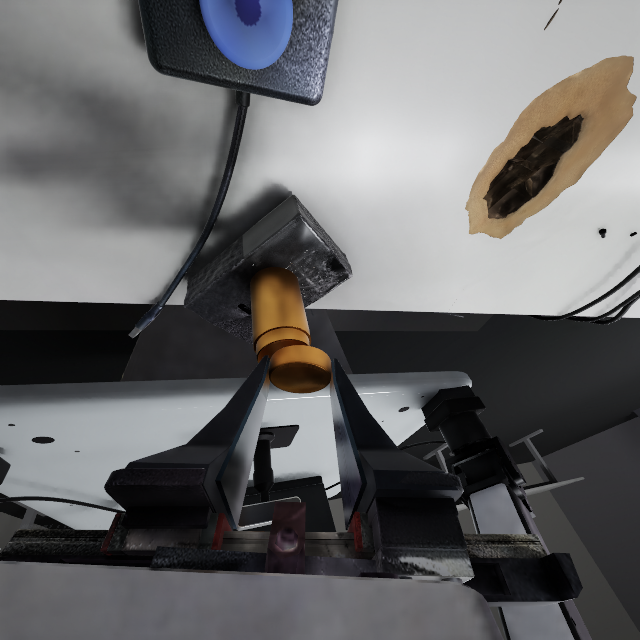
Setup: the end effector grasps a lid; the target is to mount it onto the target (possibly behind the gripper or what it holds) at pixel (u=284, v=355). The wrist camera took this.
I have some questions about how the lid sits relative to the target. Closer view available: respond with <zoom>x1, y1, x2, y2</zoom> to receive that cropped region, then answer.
<zoom>230, 280, 370, 420</zoom>
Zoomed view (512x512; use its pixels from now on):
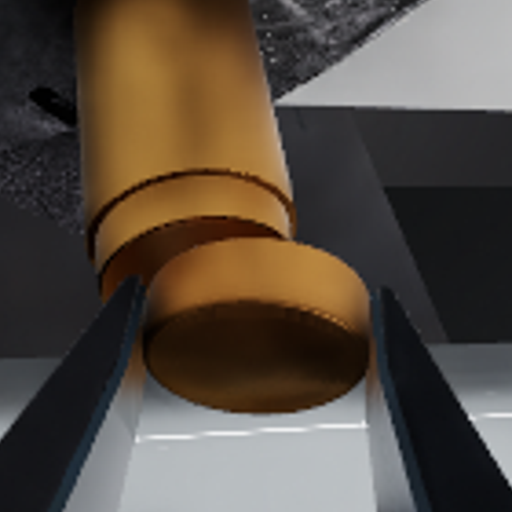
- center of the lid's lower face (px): (259, 303)
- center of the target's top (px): (199, 277)
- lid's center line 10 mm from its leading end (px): (256, 361)
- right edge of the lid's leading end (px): (369, 302)
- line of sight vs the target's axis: 55.5°
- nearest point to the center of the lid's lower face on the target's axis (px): (203, 309)
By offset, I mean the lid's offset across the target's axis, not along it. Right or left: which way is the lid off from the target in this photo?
It's off to the right.
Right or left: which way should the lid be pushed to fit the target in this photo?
It should be pushed to the left.
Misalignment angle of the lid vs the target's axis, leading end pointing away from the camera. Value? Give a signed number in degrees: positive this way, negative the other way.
1.1
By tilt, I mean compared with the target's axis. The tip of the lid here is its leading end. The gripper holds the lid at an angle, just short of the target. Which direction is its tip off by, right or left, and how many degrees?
Right, 11.4 degrees
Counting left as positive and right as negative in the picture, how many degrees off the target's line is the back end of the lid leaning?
11.4°
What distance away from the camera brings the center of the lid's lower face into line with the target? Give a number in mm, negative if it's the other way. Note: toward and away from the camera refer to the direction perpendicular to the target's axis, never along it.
-1.1
